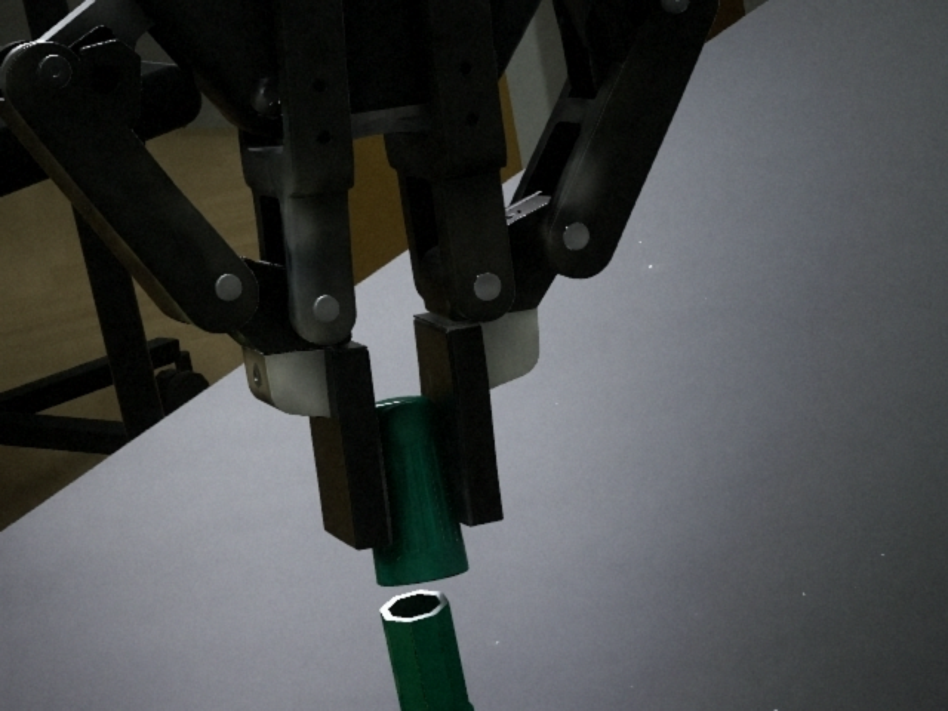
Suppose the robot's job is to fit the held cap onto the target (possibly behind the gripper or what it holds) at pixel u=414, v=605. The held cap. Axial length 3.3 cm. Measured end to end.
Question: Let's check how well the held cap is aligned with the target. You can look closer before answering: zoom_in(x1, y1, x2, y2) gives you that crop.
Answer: zoom_in(290, 380, 620, 710)
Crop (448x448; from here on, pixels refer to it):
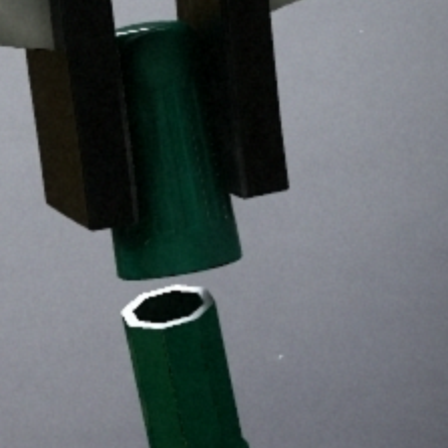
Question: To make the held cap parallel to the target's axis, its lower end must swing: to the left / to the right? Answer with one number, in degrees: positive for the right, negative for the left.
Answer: +2
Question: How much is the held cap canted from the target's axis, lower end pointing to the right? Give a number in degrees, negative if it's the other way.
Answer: -2
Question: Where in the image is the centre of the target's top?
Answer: (168, 306)
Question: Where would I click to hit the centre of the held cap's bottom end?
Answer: (179, 268)
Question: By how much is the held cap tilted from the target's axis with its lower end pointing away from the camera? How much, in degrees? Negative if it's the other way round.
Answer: -17
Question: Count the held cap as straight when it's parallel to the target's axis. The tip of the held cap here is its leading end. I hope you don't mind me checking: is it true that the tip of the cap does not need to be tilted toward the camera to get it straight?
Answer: Yes
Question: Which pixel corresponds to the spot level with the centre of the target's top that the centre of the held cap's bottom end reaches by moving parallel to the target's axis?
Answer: (186, 301)
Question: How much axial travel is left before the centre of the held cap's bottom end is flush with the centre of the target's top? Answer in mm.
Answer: 5.1 mm
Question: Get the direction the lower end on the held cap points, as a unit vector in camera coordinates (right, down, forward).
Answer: [0.16, 0.99, 0.04]
